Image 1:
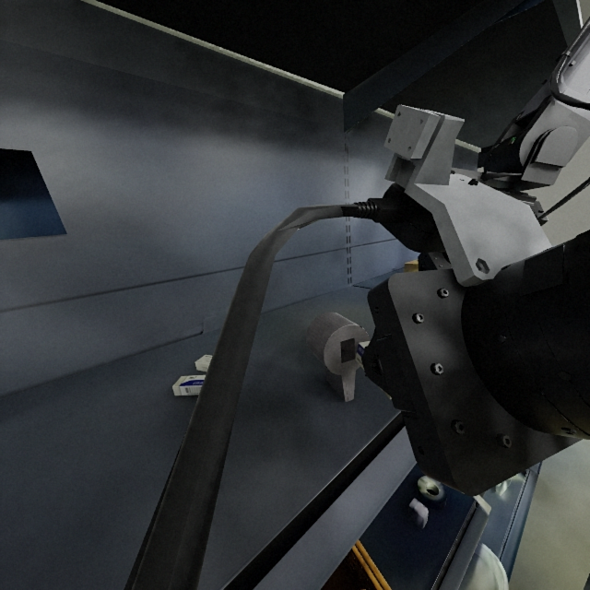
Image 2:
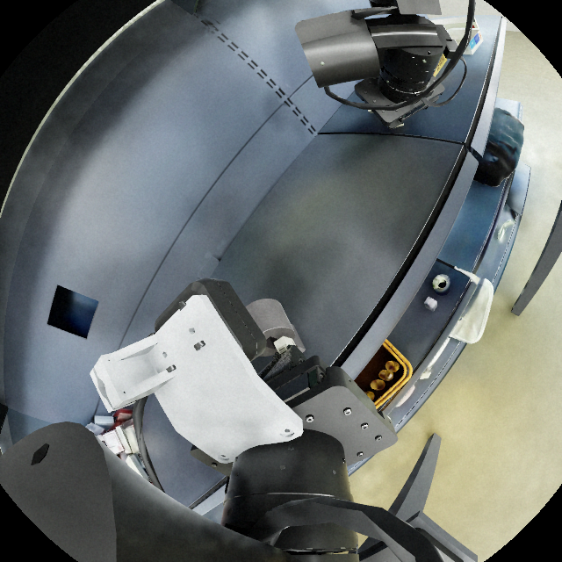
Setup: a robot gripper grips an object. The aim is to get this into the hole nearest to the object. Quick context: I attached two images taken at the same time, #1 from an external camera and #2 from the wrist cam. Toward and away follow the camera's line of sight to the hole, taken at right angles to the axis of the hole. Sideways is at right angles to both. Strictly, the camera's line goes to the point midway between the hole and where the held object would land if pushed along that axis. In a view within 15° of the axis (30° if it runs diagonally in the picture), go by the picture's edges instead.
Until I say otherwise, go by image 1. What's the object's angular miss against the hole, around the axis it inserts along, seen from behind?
6 degrees clockwise

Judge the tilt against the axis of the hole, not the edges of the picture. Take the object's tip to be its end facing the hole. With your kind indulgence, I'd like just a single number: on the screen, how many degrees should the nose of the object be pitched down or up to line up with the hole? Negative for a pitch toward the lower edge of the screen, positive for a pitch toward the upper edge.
-8°

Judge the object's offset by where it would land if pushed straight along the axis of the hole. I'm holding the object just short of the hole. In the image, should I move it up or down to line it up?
down

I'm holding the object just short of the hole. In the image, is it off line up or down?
up

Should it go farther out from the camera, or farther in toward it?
Farther in toward the camera, 8.0 mm.

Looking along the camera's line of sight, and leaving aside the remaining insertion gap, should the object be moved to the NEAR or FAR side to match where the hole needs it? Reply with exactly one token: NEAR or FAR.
NEAR

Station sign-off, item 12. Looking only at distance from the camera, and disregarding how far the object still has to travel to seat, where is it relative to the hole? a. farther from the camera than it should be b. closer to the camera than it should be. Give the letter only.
a
